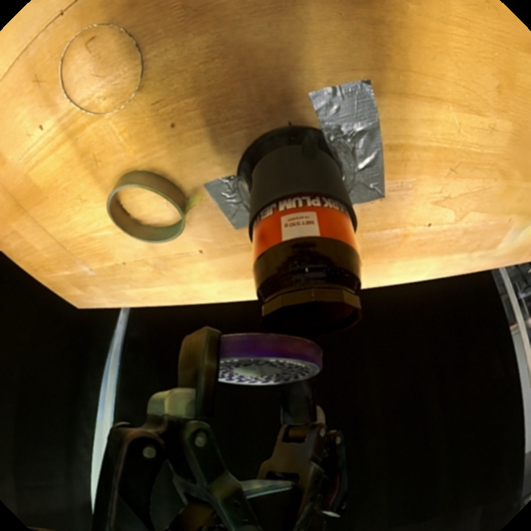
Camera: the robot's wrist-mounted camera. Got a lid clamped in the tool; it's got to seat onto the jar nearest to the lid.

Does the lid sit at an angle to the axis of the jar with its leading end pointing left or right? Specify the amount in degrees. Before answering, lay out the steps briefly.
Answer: Leading end at (257, 357)
10 mm back along its center line: (257, 375)
If it were straight, that would be at (256, 375)
The difference has a component of 0.4 px right
At about 1.98 px/mm, that's 0.4 / 1.98 = 0.2 mm
Its back end leans asin(0.2 / 10) = 1° that way, so its leading end points left
Final answer: 1° left
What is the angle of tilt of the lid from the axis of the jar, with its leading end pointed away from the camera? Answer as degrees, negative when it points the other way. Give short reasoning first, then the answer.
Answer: If it were straight, the lid would be seen about 78° from end-on
It's seen about 74° from end-on
Its back end leans 78 - 74 = 4° closer to the camera, so its leading end points farther from the camera
Final answer: 4
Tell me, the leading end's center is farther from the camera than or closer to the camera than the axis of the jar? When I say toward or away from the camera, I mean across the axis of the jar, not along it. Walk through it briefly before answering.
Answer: Leading end at (257, 357), jar at (311, 323)
Gap along the axis ≈ 21.1 mm
Pushed straight on, it lands at (257, 319)
Its miss has a component of 5.5 px closer to the camera
Scale that way ≈ 0.62 px/mm
Offset = 5.5 / 0.62 = 8.9 mm
Final answer: closer
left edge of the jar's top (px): (260, 324)
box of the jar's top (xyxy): [260, 301, 362, 337]
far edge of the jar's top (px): (308, 337)
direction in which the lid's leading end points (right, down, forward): [-0.01, -0.79, 0.62]
